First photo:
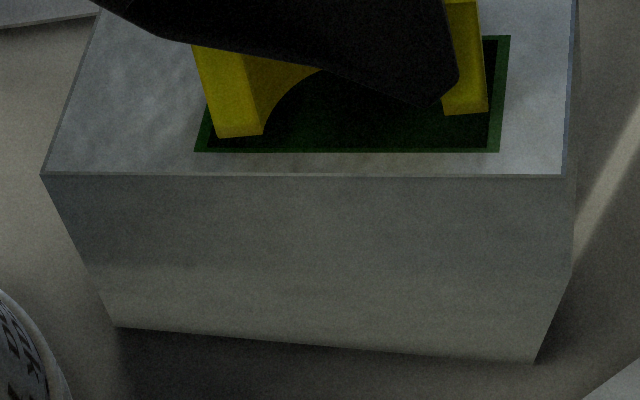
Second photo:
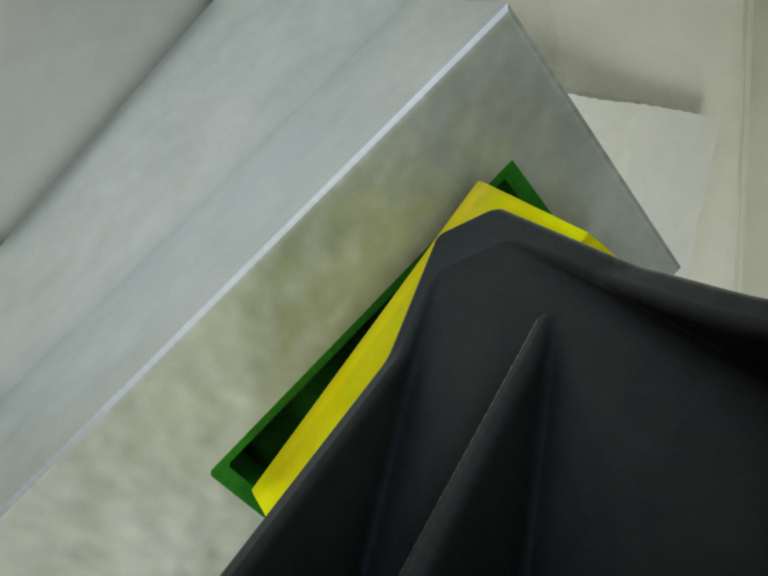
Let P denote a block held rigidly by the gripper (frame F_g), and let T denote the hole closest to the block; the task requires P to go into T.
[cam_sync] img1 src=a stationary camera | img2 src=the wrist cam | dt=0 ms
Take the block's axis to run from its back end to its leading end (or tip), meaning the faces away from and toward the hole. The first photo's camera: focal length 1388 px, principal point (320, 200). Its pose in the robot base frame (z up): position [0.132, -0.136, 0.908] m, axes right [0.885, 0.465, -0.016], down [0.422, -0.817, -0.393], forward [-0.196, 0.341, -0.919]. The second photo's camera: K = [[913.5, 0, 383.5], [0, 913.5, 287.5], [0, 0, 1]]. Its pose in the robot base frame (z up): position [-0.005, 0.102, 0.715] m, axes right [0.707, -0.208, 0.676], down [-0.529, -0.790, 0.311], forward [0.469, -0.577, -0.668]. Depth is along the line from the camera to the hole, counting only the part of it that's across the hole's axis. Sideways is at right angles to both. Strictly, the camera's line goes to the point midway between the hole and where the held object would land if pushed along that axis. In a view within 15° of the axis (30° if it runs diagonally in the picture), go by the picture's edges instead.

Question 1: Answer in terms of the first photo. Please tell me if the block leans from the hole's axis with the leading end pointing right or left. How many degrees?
left, 1°
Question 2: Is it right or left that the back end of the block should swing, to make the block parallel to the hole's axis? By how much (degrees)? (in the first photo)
left, 1°
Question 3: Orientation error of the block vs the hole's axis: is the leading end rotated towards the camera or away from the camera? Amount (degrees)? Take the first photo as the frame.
towards, 1°
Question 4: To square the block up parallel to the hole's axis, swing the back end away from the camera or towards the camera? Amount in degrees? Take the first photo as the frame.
towards, 1°
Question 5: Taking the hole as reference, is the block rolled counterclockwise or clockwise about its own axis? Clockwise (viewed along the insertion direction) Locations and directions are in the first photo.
counterclockwise
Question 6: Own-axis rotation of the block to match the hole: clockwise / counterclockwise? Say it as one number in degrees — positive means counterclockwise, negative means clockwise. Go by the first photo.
-9
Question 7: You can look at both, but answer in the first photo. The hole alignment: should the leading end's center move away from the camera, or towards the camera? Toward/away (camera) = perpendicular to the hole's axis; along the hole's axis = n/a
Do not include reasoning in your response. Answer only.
towards
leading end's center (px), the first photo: (351, 79)
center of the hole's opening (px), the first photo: (353, 93)
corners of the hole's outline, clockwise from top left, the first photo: (234, 43), (498, 39), (486, 148), (206, 147)
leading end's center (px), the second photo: (425, 380)
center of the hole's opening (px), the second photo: (427, 380)
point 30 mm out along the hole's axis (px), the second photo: (522, 460)
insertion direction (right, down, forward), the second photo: [-0.41, -0.30, 0.86]
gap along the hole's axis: 2.6 mm
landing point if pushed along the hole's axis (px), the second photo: (419, 374)
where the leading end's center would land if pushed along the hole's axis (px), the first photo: (353, 87)
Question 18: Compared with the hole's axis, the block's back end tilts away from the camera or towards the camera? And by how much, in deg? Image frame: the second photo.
towards, 1°
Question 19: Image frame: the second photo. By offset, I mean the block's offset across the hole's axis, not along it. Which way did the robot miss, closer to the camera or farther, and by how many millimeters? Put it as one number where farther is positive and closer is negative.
-2.0 mm
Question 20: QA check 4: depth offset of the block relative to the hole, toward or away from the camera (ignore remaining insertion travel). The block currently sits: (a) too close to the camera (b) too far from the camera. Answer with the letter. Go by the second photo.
a
